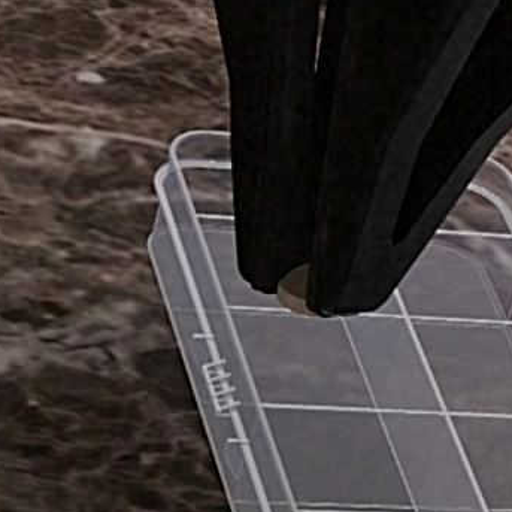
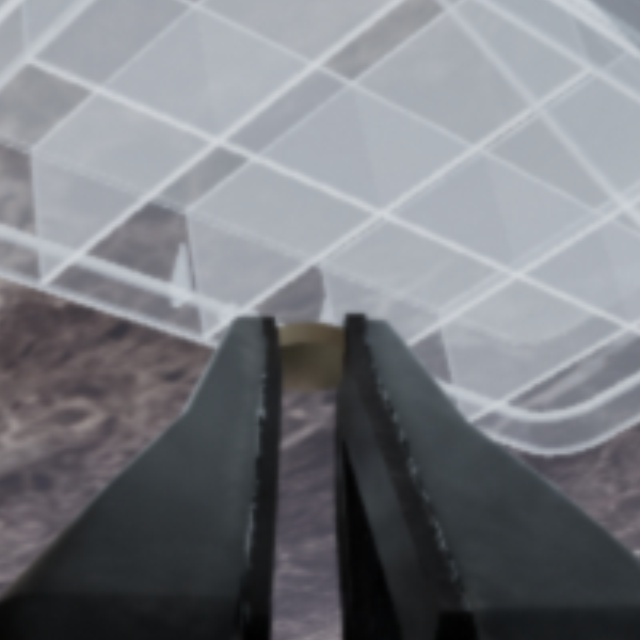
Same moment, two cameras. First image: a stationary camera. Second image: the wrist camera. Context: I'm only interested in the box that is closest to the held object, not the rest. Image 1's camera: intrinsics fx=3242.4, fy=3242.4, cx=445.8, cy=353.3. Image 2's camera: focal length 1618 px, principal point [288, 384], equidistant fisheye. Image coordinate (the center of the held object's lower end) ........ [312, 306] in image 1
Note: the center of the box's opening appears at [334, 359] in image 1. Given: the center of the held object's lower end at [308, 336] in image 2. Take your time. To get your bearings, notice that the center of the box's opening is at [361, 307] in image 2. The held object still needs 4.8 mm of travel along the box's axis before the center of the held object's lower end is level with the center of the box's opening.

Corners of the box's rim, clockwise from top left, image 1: [227, 308], [405, 318], [443, 411], [260, 403]
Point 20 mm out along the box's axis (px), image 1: [365, 257]
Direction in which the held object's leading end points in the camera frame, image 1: [-0.13, 0.85, 0.51]
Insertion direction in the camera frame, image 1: [-0.26, 0.79, 0.56]
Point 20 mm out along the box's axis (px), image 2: [391, 450]
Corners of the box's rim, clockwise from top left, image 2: [208, 338], [382, 217], [513, 276], [343, 384]
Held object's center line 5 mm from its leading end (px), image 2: [308, 373]
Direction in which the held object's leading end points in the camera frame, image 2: [-0.01, -0.88, 0.48]
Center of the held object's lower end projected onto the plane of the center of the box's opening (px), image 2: [301, 303]
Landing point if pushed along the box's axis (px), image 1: [305, 330]
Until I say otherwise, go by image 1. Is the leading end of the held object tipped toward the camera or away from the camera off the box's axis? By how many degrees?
Toward, 4°
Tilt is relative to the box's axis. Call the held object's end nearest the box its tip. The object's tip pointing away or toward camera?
toward
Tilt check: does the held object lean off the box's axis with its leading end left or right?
Right
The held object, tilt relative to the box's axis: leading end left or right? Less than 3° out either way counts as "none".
Right
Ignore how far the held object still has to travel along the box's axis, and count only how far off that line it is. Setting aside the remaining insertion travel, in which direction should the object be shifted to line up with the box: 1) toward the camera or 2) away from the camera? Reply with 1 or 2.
1
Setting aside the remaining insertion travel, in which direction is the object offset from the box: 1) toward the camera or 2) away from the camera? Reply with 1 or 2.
2
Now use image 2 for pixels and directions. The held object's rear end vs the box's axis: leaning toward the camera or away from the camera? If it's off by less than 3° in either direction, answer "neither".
neither
